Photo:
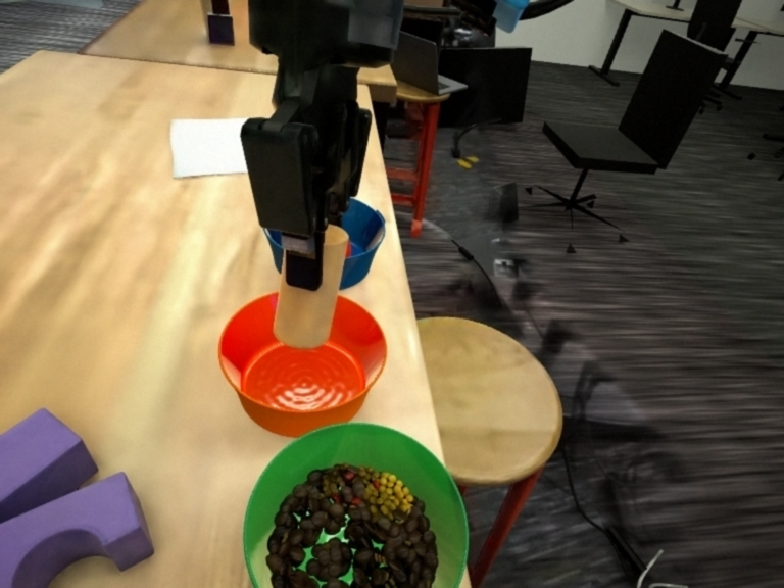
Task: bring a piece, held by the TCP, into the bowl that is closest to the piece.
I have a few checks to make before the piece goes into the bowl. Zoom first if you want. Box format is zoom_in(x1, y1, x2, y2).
zoom_in(200, 210, 490, 500)
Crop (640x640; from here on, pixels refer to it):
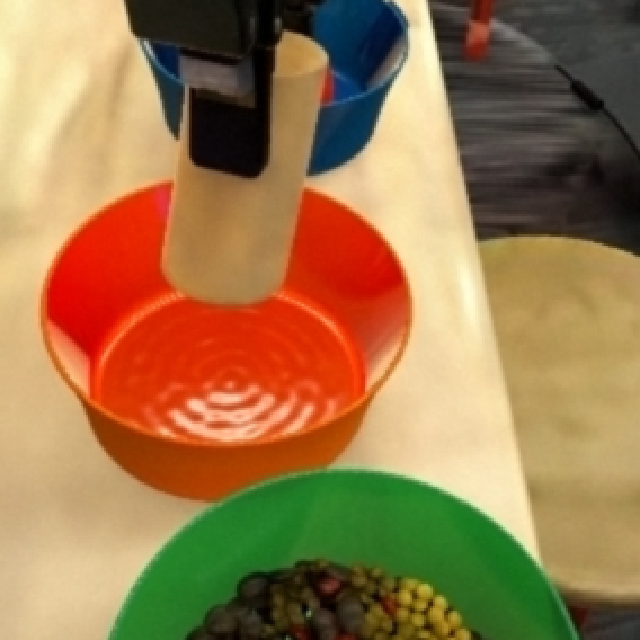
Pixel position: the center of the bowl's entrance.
(233, 292)
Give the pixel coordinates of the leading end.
(223, 271)
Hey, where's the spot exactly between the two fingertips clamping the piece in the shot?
(250, 145)
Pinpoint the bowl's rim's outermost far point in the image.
(235, 176)
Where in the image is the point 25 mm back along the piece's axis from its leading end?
(234, 203)
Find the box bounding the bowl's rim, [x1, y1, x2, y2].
[48, 177, 406, 441]
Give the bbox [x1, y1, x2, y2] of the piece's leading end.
[161, 237, 284, 308]
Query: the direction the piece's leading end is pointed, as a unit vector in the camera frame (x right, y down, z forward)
[-0.22, 0.86, 0.47]
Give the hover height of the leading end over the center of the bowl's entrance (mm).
18.7
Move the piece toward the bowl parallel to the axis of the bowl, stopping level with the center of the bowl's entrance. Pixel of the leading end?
(223, 310)
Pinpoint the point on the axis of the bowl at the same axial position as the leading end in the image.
(234, 252)
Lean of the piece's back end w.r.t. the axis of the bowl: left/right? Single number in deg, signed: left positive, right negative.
-6.2
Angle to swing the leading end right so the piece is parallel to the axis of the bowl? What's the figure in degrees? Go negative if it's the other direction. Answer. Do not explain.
6.2
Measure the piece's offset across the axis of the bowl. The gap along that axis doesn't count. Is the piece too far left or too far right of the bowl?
left
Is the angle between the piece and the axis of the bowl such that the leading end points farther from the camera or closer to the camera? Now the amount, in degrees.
11.2° closer
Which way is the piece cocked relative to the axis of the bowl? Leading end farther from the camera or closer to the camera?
Closer
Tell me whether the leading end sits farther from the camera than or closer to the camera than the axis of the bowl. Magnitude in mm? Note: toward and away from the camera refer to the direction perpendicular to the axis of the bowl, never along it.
8.0 mm closer
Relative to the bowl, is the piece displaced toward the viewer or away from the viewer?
Toward the viewer
